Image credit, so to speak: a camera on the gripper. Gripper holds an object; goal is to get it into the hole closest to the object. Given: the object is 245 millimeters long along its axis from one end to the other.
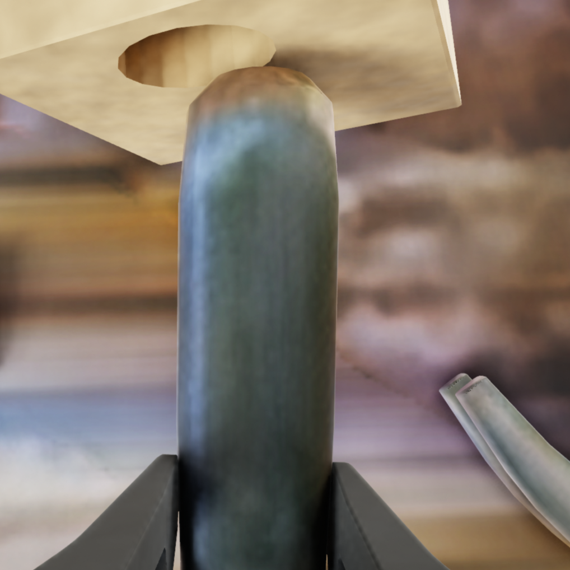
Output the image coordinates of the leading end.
(259, 85)

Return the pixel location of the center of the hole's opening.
(196, 59)

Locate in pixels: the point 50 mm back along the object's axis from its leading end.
(255, 364)

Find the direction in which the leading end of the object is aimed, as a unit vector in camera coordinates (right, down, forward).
[0.02, -0.99, 0.17]

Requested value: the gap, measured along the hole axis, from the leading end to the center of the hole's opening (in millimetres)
6 mm

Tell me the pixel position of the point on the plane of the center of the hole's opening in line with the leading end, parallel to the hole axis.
(256, 55)

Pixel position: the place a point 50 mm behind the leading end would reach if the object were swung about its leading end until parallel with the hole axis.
(283, 363)

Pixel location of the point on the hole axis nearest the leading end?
(198, 90)

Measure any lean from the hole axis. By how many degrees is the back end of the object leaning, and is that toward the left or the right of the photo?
6°, toward the left.

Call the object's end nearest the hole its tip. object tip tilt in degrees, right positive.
6

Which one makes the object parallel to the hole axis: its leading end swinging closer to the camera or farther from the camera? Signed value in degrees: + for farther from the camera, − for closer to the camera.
-1
